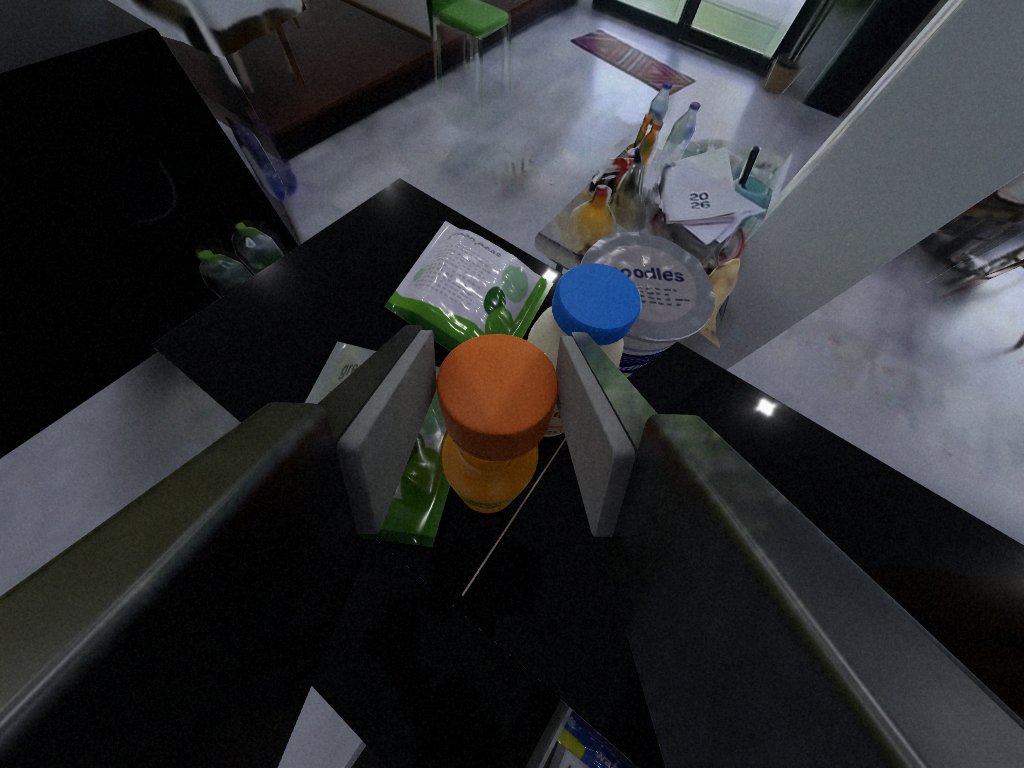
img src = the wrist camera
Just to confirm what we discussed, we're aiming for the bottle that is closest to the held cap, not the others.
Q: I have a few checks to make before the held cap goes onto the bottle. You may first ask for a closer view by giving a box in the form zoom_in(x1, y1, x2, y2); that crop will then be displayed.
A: zoom_in(420, 320, 590, 490)
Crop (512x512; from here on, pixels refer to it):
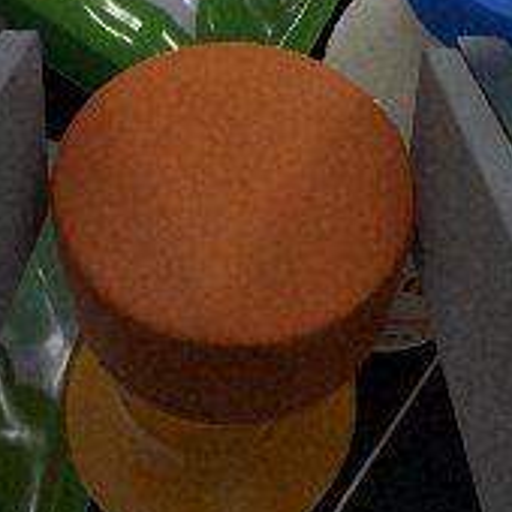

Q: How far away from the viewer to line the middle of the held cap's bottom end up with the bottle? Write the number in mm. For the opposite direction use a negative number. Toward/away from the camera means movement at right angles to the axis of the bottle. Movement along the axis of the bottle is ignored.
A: 2

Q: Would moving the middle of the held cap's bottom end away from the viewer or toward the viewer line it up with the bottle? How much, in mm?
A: away, 2 mm

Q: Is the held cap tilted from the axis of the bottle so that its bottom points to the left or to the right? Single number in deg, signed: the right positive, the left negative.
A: 1

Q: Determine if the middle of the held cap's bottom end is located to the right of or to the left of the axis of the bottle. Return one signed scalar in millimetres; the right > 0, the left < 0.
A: 2

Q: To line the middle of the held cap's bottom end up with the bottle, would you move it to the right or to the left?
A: left

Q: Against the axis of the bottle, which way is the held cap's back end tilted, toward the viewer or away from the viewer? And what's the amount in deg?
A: away, 8°

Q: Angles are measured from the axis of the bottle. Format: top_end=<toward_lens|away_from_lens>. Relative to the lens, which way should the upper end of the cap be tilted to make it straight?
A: top_end=toward_lens
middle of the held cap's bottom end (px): [232, 271]
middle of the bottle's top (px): [213, 327]
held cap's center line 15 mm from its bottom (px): [235, 192]
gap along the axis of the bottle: 27 mm
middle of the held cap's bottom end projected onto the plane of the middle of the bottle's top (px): [225, 342]
